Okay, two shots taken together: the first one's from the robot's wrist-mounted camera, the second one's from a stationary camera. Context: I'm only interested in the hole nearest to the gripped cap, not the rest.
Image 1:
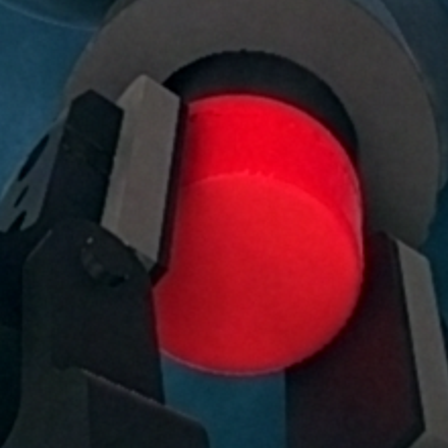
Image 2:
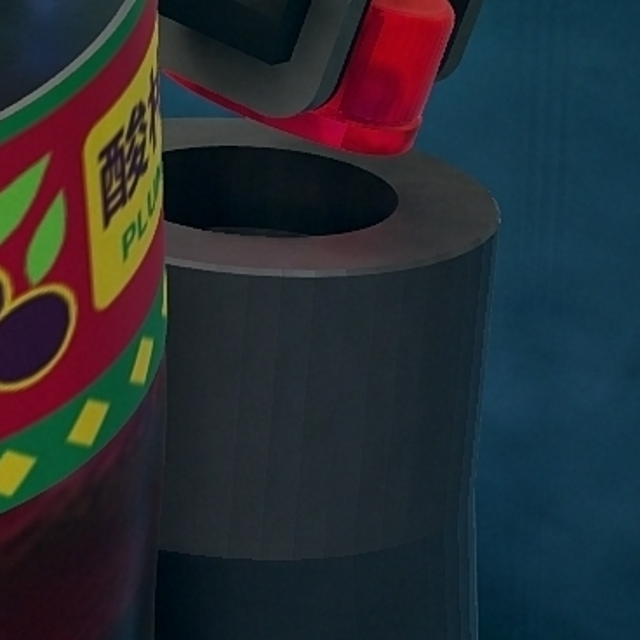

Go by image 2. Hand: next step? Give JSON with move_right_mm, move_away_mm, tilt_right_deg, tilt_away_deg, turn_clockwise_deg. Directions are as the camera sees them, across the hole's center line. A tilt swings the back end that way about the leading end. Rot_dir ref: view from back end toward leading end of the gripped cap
{"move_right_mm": -1.8, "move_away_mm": 0.1, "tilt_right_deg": -16, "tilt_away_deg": -3, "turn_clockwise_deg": 0}
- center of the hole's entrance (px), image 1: [246, 164]
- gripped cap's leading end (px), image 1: [240, 200]
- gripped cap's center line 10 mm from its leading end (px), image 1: [238, 245]
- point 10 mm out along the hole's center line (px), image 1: [245, 185]
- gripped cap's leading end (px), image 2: [279, 98]
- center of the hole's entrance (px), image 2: [256, 190]
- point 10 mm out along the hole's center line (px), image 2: [262, 104]
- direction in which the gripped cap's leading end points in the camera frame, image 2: [-0.35, 0.89, 0.28]
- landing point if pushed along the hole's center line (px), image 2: [271, 191]
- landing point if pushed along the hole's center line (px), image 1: [242, 176]
